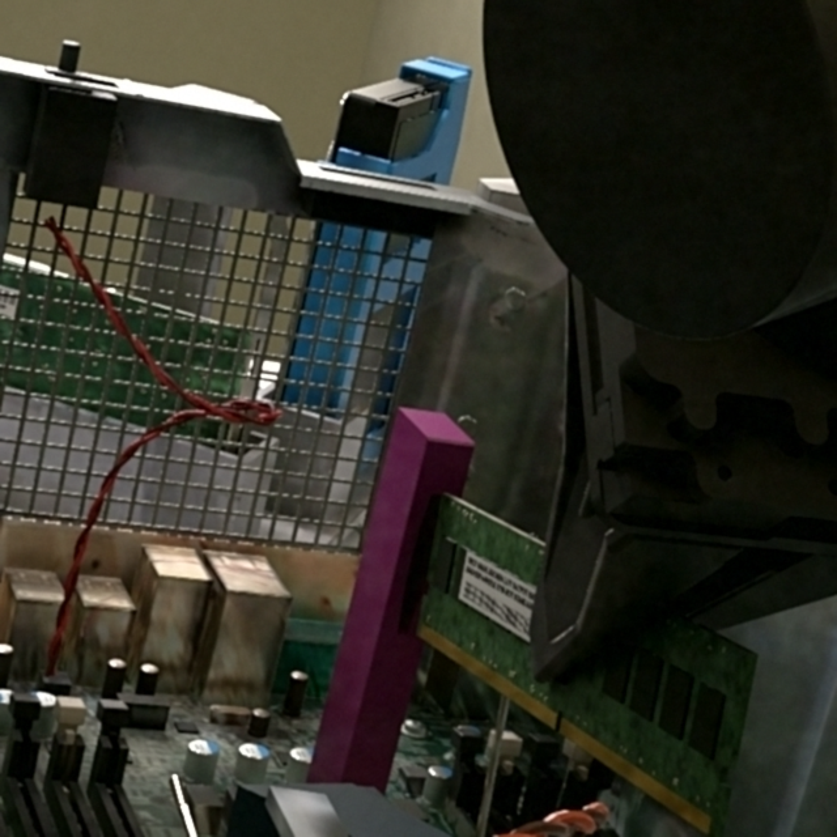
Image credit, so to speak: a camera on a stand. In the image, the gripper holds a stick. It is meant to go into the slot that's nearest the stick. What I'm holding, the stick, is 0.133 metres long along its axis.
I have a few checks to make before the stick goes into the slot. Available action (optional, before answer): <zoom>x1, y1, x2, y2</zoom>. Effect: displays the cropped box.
<zoom>220, 317, 740, 837</zoom>
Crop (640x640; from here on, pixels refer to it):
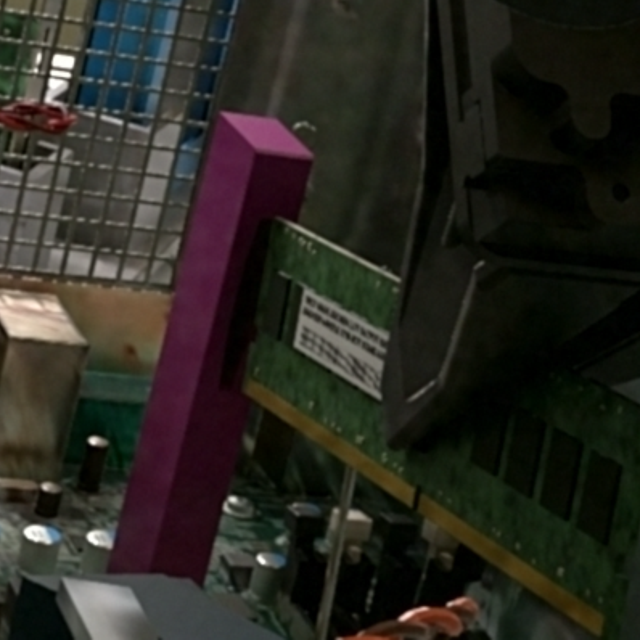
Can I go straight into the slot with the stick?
Not yet. Tilt the stick's back end 3 degrees to the left and 9 degrees toward the bottom of the picture, pivoting on its leading end. Move the stick 0.7 mm to the left and 2.6 mm toward the bottom of the picture. Then push it straight in.
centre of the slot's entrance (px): [246, 305]
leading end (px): [261, 304]
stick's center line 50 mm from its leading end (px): [377, 374]
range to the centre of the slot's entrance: 50.5 cm
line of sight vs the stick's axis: 25 degrees
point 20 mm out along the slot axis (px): [283, 350]
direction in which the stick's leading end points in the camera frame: [-0.36, -0.16, 0.92]
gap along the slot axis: 6.1 mm
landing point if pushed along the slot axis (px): [249, 291]
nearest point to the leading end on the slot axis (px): [257, 318]
